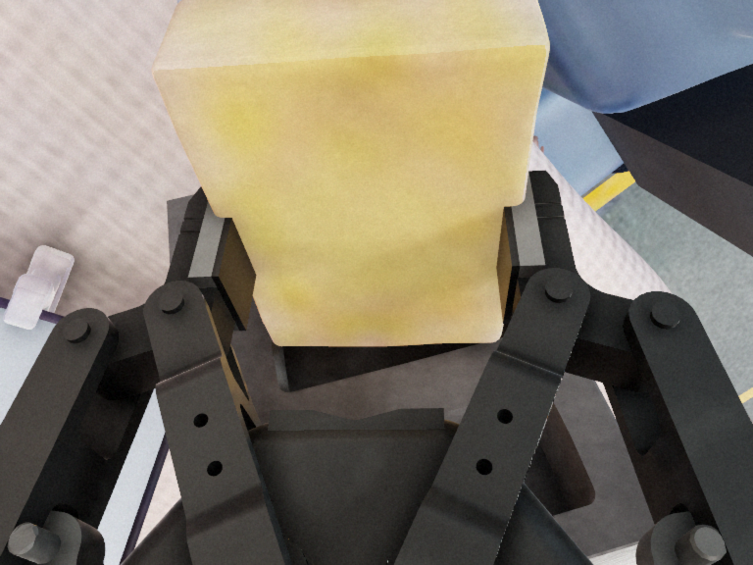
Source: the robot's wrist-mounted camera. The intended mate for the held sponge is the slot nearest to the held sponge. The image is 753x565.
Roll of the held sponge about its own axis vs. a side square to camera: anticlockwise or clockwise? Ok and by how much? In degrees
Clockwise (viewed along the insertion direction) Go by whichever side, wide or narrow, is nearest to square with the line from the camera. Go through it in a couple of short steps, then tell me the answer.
Across its leading end, its midline runs from x=279, y=312 to x=496, y=306
Square to the camera, that would run from x=278, y=323 to x=494, y=294
So it's rolled about 7° clockwise
Answer: clockwise, 7 deg
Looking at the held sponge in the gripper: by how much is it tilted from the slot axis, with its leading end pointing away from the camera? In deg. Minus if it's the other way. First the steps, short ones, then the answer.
If it were straight, the held sponge would be seen about 34° from end-on
It's seen about 34° from end-on
Its back end leans 34 - 34 = 0°
Answer: 0
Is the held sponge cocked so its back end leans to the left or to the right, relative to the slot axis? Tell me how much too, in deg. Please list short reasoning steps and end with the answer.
Leading end at x=386, y=309
50 mm back along its center line: x=372, y=200
If it were straight, that would be at x=374, y=197
The difference has a component of 3.0 px to the left
At about 3.97 px/mm, that's 3.0 / 3.97 = 0.8 mm
Its back end leans asin(0.8 / 50) = 1° that way, so its leading end points to the right
Answer: left, 1 deg
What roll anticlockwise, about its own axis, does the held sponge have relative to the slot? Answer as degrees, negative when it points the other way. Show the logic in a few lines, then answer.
Across its leading end, its midline runs from x=279, y=312 to x=496, y=306
Matched to the slot, that would run from x=279, y=336 to x=489, y=282
So it's rolled about 16° clockwise
Answer: -16
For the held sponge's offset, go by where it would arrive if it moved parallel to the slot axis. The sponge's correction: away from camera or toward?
Toward the camera.
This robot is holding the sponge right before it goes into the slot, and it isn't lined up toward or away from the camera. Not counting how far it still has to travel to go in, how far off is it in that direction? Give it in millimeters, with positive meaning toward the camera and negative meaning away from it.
-3.0 mm
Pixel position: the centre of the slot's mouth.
x=388, y=318
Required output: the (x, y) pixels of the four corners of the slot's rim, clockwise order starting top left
x=264, y=304, x=482, y=251, x=521, y=333, x=279, y=395
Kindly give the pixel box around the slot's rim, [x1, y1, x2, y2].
[264, 251, 521, 395]
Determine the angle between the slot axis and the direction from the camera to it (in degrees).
33 deg
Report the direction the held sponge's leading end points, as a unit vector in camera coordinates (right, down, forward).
[0.09, 0.58, 0.81]
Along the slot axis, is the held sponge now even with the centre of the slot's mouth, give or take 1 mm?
yes
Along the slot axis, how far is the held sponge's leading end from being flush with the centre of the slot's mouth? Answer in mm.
0.9 mm
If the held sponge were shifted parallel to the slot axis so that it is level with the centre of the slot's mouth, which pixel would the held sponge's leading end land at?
x=386, y=310
